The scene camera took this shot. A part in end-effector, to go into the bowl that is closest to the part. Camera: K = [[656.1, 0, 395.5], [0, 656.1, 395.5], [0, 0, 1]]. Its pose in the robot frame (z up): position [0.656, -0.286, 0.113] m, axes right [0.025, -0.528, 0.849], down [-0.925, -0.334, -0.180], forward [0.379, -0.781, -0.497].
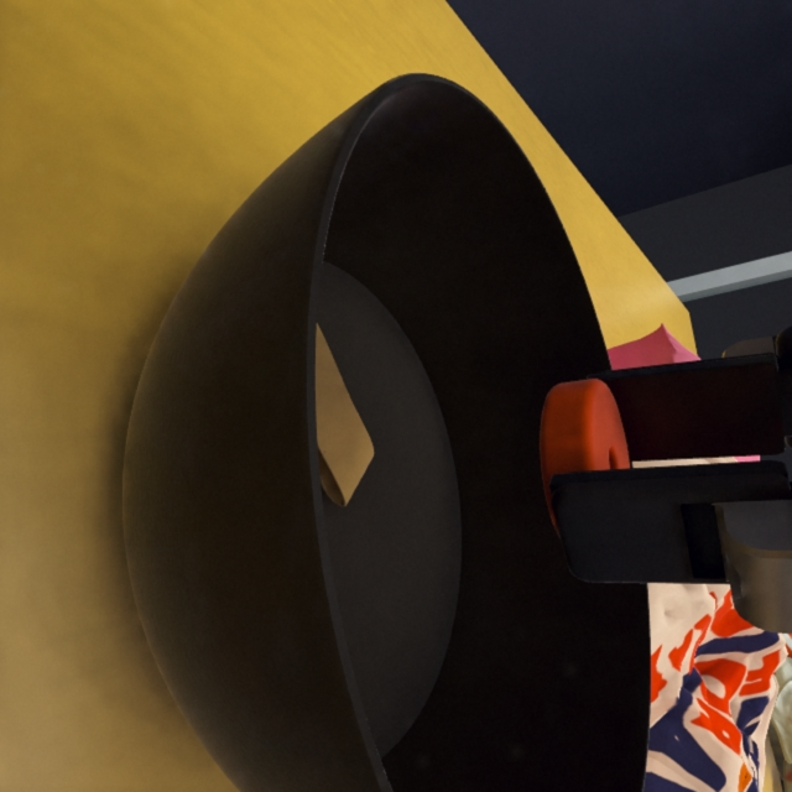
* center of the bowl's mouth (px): [553, 470]
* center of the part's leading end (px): [565, 468]
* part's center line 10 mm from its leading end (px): [613, 464]
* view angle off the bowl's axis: 72 degrees
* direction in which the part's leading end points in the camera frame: [-0.86, 0.13, 0.49]
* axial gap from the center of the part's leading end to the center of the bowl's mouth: 3.0 mm
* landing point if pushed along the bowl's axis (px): [552, 470]
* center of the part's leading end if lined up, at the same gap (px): [566, 468]
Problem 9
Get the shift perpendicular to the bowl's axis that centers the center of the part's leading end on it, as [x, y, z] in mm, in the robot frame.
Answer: [0.1, -0.7, 0.0]
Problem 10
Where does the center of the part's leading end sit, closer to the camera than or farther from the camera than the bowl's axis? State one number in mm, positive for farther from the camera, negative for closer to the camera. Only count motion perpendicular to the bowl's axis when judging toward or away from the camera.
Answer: -0.7
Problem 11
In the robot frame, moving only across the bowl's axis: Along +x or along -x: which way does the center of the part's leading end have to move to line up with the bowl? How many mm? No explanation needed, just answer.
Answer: 0.1 mm +x
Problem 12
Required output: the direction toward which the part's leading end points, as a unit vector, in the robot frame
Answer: [0.04, 0.03, -1.00]
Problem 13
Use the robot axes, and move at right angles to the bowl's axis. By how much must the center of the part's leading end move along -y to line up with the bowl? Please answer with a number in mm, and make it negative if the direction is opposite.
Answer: +0.7
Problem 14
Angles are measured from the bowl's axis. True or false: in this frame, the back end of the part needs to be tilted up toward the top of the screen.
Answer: True
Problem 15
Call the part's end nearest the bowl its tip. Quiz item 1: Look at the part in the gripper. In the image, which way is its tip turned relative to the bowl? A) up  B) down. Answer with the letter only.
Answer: A
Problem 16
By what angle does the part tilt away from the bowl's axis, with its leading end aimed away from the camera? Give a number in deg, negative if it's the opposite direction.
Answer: -1
